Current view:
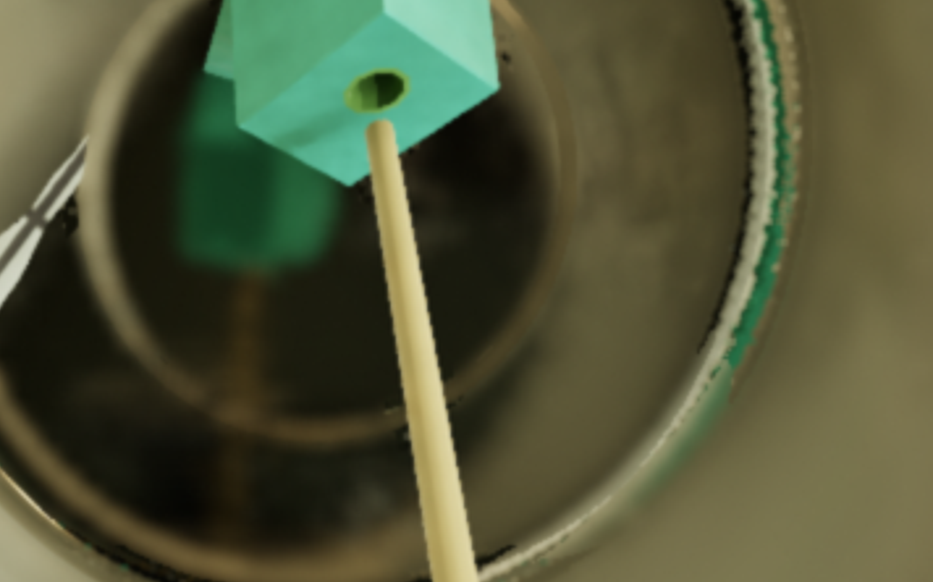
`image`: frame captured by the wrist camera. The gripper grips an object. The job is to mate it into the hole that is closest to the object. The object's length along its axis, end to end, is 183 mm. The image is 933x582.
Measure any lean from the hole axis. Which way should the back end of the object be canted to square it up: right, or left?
It should be canted left.
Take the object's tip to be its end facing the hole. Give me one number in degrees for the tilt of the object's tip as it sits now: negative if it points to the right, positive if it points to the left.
+3°
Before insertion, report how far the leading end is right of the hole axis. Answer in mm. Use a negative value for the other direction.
0
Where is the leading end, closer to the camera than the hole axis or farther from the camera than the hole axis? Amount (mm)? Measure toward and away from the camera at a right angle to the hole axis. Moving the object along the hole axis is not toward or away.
0 mm
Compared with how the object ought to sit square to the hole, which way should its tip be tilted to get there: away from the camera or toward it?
Toward it
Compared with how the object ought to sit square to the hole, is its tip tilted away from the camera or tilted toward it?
Away from the camera
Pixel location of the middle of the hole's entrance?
(376, 91)
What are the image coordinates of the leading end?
(378, 130)
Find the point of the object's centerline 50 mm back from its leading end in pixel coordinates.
(424, 399)
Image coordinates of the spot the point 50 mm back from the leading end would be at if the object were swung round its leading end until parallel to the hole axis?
(403, 430)
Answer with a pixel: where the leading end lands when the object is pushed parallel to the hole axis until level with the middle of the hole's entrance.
(375, 90)
